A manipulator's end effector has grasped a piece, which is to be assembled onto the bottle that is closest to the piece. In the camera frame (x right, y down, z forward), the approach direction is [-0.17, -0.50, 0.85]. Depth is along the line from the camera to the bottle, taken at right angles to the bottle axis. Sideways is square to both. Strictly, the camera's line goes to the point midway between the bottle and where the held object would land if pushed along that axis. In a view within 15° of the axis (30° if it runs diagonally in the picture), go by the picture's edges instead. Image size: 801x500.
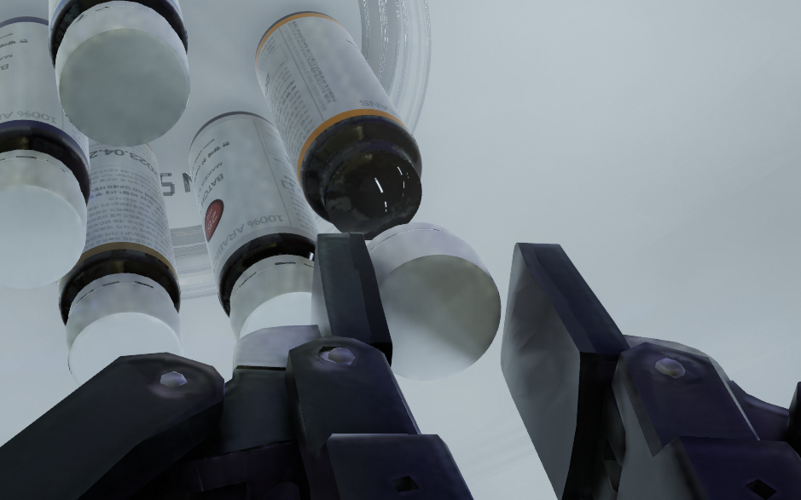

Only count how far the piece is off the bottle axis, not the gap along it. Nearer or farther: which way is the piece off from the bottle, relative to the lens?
Nearer

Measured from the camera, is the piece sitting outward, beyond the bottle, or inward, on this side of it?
Inward

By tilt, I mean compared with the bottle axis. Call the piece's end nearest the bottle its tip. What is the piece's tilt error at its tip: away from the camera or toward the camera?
The tip is off by 10° away from the camera.

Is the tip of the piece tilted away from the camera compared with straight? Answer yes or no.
yes

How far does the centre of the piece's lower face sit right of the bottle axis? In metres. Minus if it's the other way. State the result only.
-0.0006

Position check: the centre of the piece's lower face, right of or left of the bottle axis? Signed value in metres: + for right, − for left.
-0.0006

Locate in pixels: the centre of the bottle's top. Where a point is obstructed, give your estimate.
(374, 198)

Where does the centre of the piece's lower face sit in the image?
(412, 281)

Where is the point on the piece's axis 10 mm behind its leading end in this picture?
(427, 309)

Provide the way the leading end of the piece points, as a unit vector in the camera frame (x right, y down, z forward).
[-0.11, -0.35, 0.93]

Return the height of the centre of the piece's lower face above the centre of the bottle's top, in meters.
0.0324 m

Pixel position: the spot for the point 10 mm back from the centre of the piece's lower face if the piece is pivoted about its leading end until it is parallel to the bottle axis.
(430, 318)

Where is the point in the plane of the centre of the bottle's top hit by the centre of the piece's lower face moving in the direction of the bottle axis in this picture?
(364, 184)
